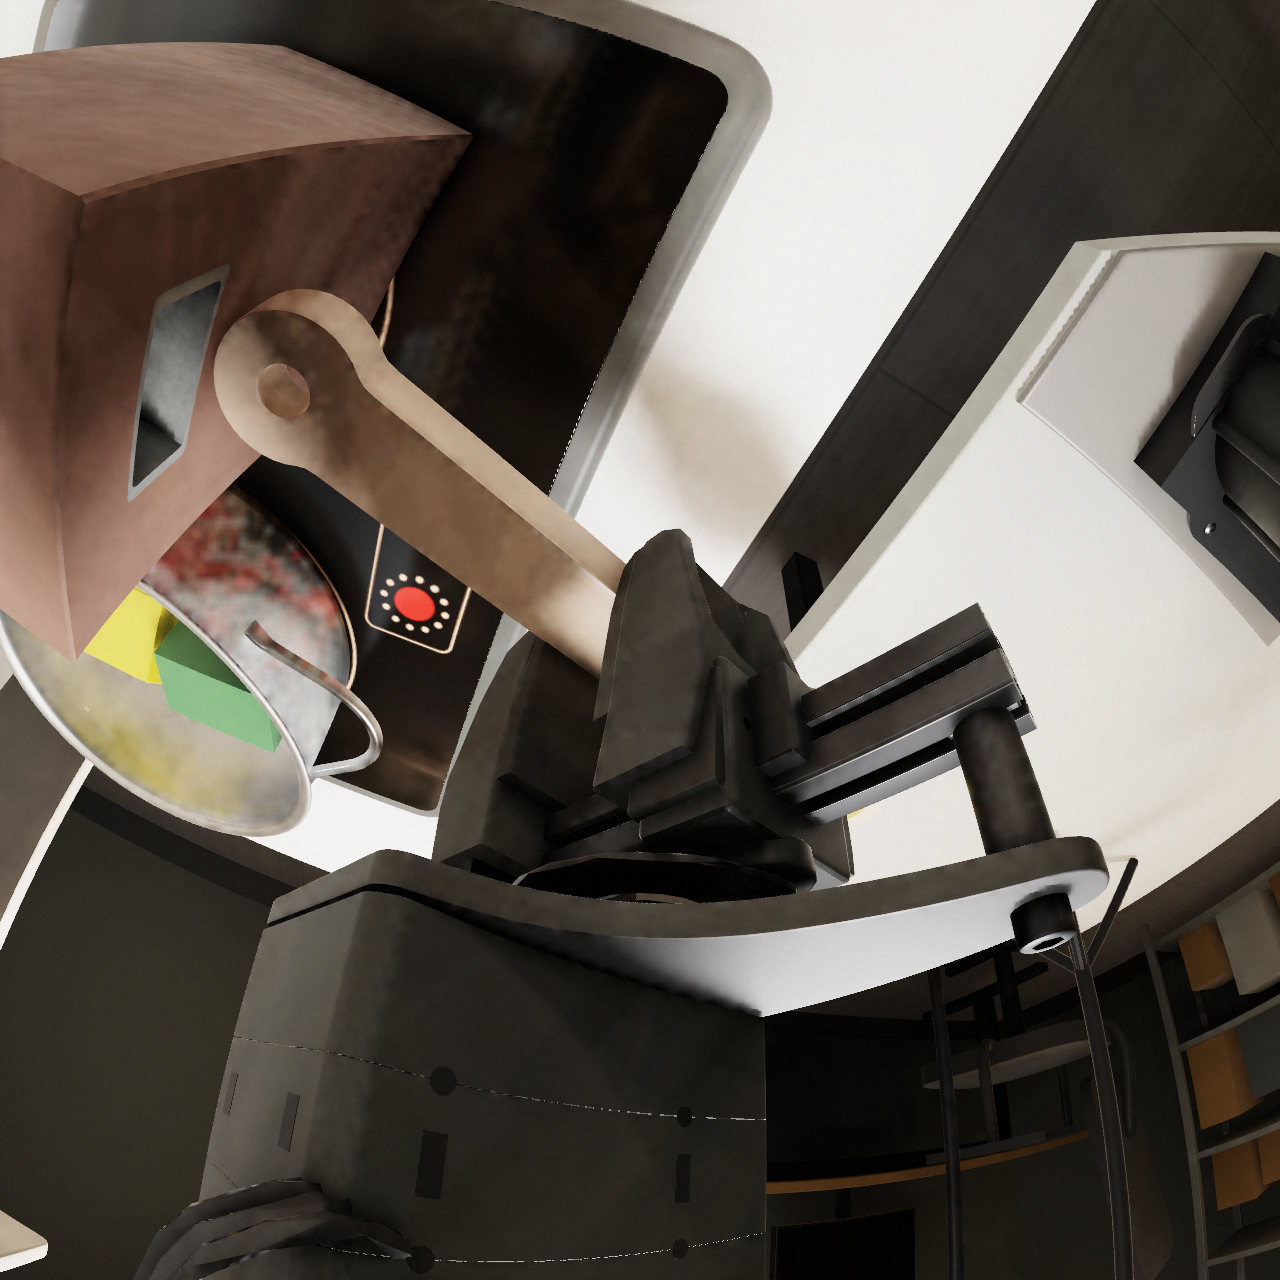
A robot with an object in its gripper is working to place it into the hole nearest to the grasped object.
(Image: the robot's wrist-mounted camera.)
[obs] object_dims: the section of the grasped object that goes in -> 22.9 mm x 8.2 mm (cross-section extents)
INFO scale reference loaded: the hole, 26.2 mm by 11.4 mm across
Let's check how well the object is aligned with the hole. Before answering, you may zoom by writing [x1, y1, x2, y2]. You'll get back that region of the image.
[80, 0, 820, 740]
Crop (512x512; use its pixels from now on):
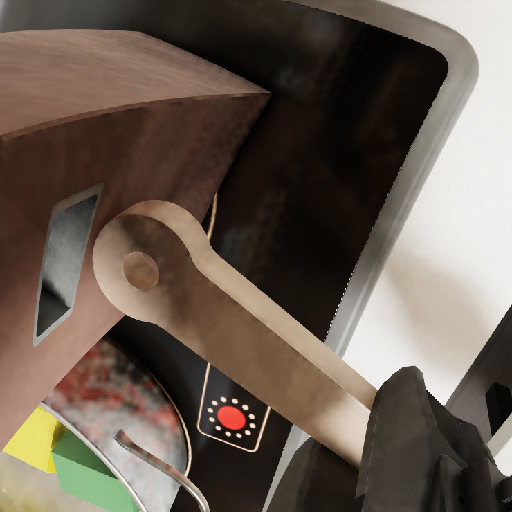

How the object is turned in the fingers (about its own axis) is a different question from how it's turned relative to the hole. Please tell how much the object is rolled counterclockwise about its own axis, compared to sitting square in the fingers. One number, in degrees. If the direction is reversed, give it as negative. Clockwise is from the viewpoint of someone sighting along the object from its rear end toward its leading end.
3

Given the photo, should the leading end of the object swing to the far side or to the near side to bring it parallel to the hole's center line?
far side

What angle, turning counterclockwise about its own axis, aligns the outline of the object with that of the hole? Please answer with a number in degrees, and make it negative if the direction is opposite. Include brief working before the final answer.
Across its leading end, its midline runs from (97, 249) to (119, 206)
Matched to the hole, that would run from (96, 249) to (120, 205)
So it's rolled about 1° counterclockwise
Final answer: -1

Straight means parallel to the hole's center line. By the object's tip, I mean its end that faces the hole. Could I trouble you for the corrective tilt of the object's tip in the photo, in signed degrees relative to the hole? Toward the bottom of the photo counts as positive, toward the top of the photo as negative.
+6°

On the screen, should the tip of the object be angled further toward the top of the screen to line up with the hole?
No

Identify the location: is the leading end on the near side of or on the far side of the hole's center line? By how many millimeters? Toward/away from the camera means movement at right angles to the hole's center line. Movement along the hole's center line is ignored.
far side, 7.1 mm

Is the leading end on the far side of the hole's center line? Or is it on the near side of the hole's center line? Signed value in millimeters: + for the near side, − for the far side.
-7.1
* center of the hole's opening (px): (62, 268)
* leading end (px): (107, 228)
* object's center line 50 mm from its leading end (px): (300, 378)
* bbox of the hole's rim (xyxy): [35, 192, 98, 339]
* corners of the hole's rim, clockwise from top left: (54, 214), (98, 192), (71, 308), (35, 339)
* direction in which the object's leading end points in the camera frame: [-0.68, -0.53, -0.51]

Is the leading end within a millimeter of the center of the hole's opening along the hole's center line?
yes
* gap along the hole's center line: 0.5 mm
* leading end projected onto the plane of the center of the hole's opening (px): (105, 227)
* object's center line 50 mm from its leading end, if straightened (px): (325, 359)
